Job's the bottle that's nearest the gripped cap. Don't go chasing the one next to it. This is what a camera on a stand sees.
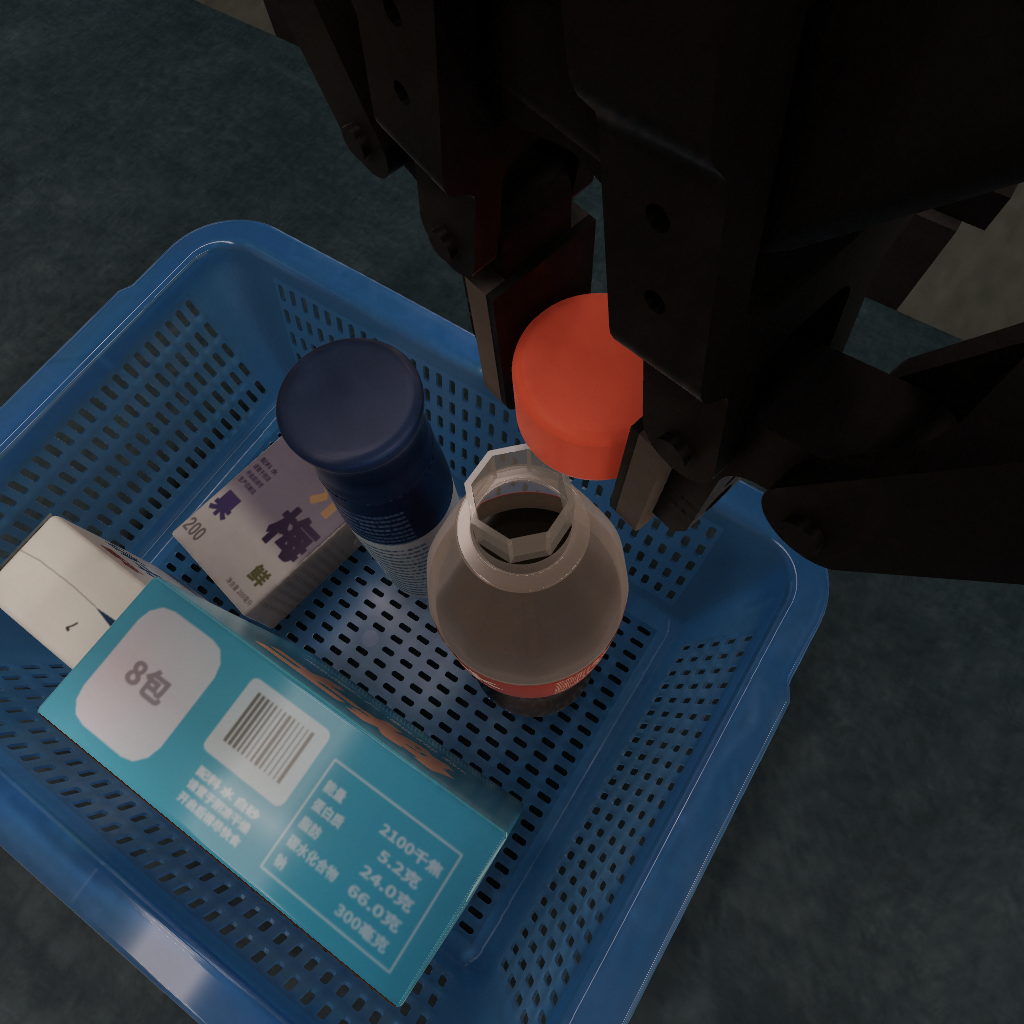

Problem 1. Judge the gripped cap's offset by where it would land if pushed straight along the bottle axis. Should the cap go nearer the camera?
Yes

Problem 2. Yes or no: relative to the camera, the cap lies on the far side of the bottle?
Yes

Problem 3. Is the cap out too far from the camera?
Yes

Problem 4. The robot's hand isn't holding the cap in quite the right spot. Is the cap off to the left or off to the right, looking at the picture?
It's off to the right.

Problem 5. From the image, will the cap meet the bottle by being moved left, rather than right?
Yes
